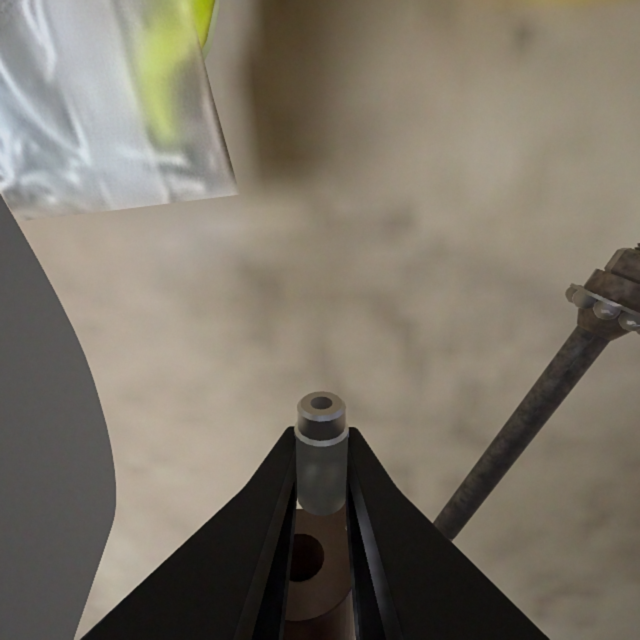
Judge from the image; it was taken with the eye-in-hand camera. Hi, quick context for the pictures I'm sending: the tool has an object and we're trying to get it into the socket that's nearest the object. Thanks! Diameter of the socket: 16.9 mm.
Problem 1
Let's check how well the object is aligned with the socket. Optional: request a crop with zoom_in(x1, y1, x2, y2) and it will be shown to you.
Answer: zoom_in(150, 320, 470, 640)
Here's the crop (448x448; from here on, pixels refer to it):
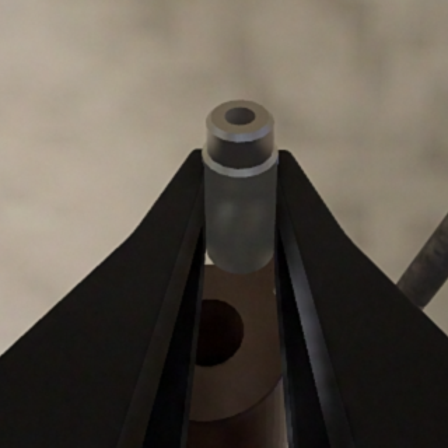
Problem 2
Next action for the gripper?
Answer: Tilt the object's rear end 2° away from the camera, pivoting on its leading end. Shift the object 7.6 mm left and 4.4 mm away from the camera. Then guide it straight in.
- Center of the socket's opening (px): [208, 330]
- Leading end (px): [240, 250]
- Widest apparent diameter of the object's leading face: 65 px
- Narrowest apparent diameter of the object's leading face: 54 px
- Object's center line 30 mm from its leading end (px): [240, 133]
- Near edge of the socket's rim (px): [208, 366]
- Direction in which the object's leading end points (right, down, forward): [0.00, 0.93, 0.36]
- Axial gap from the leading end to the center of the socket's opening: 28.8 mm
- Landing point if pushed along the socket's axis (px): [241, 346]
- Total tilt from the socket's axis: 2°
